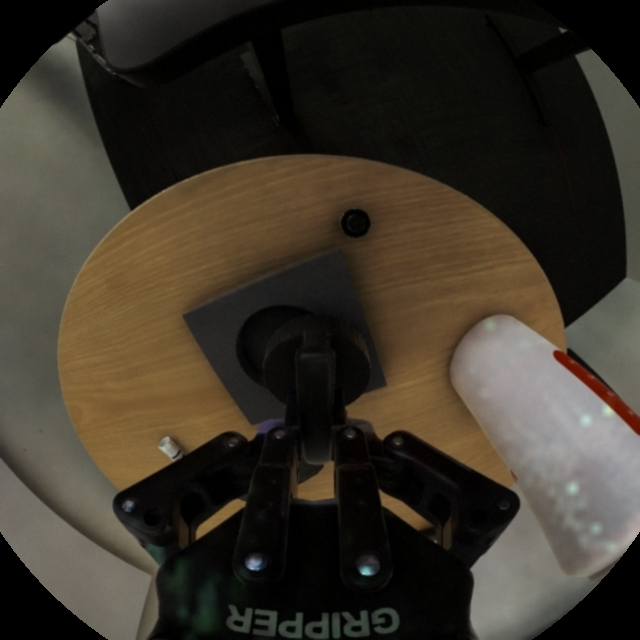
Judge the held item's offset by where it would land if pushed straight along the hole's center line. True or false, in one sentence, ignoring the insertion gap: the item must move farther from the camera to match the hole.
True, it must move farther from the camera.
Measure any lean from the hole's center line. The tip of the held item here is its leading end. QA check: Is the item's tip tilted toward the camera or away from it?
The tip is tilted 8° toward the camera.
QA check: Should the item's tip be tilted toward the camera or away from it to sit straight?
The tip should be tilted 8° away from the camera.
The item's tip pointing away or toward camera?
toward
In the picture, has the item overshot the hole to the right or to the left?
It has overshot to the right.
